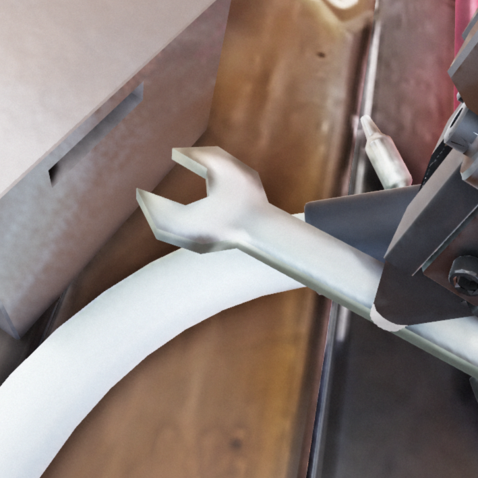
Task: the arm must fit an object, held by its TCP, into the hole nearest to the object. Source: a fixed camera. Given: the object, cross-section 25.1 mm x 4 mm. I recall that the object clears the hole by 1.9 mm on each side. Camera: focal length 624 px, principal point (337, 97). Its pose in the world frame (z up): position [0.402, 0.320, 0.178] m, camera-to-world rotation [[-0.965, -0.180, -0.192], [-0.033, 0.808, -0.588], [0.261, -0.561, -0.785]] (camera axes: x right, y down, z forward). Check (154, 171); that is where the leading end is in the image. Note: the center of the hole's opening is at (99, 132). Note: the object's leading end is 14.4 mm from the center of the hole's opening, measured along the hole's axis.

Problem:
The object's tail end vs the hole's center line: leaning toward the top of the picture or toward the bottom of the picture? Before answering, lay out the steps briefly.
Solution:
Leading end at (154, 171)
50 mm back along its center line: (357, 282)
If it were straight, that would be at (347, 298)
The difference has a component of 19.0 px toward the top of the picture
At about 4.92 px/mm, that's 19.0 / 4.92 = 3.9 mm
Its tail end leans asin(3.9 / 50) = 4° that way, so its leading end points toward the bottom of the picture
=> Up
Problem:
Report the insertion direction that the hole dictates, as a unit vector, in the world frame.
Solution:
[0.89, -0.45, 0.00]
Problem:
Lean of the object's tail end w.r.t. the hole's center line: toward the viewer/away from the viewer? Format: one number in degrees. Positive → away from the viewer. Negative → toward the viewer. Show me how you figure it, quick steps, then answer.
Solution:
If it were straight, the object would be seen about 74° from end-on
It's seen about 69° from end-on
Its tail end leans 74 - 69 = 5° toward the viewer, so its leading end points away from the viewer
=> -5
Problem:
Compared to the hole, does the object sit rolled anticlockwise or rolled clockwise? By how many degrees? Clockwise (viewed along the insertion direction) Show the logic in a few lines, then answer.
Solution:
Across its leading end, its midline runs from (132, 195) to (175, 150)
Matched to the hole, that would run from (133, 197) to (175, 147)
So it's rolled about 7° clockwise
=> Clockwise, 7 degrees
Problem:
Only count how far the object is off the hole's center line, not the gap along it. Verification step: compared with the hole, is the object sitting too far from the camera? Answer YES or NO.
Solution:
YES
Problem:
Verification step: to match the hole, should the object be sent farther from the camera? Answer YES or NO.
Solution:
NO
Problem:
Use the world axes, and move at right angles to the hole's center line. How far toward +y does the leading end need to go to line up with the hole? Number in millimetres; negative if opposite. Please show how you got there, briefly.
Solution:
Move toward the bottom of the picture ≈ -0.6 mm, along [0.42, 0.82, -0.40]
Move away from the viewer ≈ -2.6 mm, along [-0.18, -0.35, -0.92]
y: -0.6 × 0.82 + -2.6 × -0.35 = 0.4 mm
=> 0.4
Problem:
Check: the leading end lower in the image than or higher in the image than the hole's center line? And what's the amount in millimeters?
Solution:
Lower, 0.6 mm
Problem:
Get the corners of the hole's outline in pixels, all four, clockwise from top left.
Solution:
(48, 170), (143, 80), (142, 99), (52, 188)
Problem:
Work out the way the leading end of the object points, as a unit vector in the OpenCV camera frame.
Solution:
[-0.88, -0.44, 0.16]
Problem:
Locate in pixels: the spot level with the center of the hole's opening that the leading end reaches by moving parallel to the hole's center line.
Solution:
(101, 136)
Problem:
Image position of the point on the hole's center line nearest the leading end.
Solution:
(153, 167)
